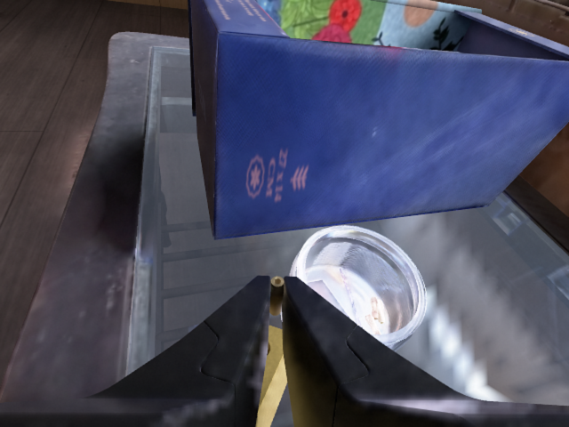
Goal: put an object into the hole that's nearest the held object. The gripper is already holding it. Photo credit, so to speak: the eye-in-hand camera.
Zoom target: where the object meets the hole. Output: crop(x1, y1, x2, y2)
crop(170, 220, 330, 380)
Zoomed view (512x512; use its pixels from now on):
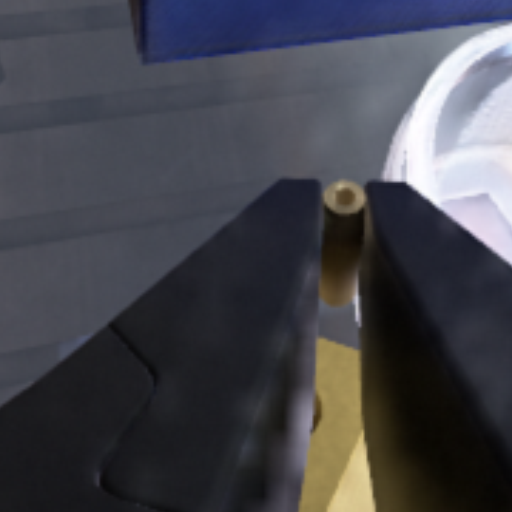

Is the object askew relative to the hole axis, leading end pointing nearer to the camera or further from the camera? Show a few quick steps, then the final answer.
If it were straight, the object would be seen about 45° from end-on
It's seen about 32° from end-on
Its back end leans 45 - 32 = 13° nearer to the camera, so its leading end points further from the camera
Final answer: Further

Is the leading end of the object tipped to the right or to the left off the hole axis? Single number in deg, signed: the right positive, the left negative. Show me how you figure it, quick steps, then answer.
Leading end at (336, 291)
10 mm back along its center line: (341, 232)
If it were straight, that would be at (342, 214)
The difference has a component of 0.5 px to the left
At about 10.37 px/mm, that's 0.5 / 10.37 = 0.0 mm
Its back end leans asin(0.0 / 10) = 0° that way
Final answer: 0

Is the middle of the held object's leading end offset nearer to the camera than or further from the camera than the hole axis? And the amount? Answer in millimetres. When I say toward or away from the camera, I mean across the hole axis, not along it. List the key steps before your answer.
Leading end at (336, 291), hole at (281, 409)
Gap along the axis ≈ 17.2 mm
Pushed straight in, it lands at (327, 408)
Its miss has a component of 3.1 px further from the camera
Scale that way ≈ 7.78 px/mm
Offset = 3.1 / 7.78 = 0.4 mm
Final answer: Further, 0.4 mm
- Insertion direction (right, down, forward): [-0.07, 0.90, 0.44]
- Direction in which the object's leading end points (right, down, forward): [-0.07, 0.77, 0.64]
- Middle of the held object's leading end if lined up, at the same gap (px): (286, 291)
